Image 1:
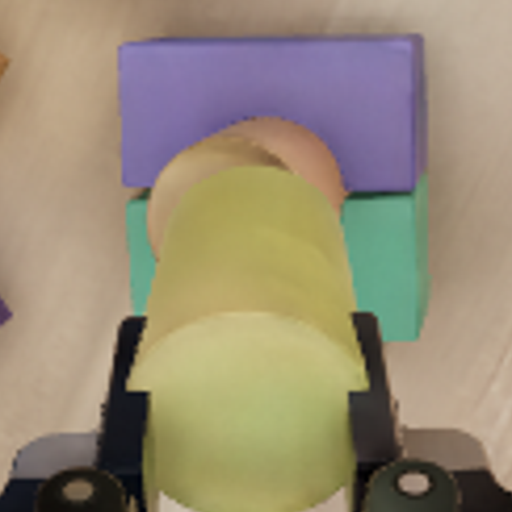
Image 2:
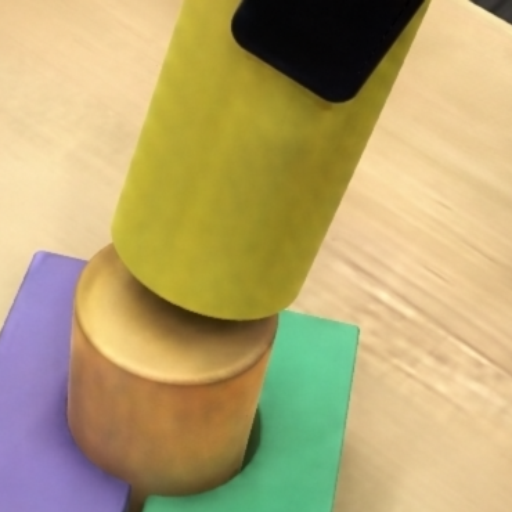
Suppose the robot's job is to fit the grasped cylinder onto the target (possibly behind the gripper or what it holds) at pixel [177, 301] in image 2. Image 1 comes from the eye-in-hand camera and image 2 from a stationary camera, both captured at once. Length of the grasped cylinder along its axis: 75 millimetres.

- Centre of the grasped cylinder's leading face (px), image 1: [253, 248]
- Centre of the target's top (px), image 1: [228, 226]
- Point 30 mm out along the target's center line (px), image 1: [190, 257]
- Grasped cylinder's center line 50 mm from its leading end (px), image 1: [250, 354]
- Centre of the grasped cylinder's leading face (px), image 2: [206, 253]
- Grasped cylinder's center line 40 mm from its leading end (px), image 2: [276, 77]
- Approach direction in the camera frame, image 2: [-0.13, 0.63, 0.77]
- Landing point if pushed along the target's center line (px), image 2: [202, 278]
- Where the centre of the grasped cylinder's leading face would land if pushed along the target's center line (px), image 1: [261, 241]

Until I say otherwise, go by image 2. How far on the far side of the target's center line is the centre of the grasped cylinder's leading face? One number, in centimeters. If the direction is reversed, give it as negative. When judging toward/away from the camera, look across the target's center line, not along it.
0.7

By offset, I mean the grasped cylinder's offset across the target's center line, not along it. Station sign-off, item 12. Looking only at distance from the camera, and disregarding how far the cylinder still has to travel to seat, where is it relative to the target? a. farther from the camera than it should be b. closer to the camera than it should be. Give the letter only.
a

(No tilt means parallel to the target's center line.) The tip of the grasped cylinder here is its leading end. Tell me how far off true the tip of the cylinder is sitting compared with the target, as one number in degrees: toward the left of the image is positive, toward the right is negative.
10°

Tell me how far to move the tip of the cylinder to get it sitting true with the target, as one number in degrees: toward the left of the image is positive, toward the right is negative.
-10°

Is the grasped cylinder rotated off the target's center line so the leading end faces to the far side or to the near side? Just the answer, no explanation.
Near side

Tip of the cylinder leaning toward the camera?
Yes

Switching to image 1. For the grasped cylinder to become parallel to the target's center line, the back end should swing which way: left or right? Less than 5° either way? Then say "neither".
Left

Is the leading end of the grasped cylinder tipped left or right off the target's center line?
Left
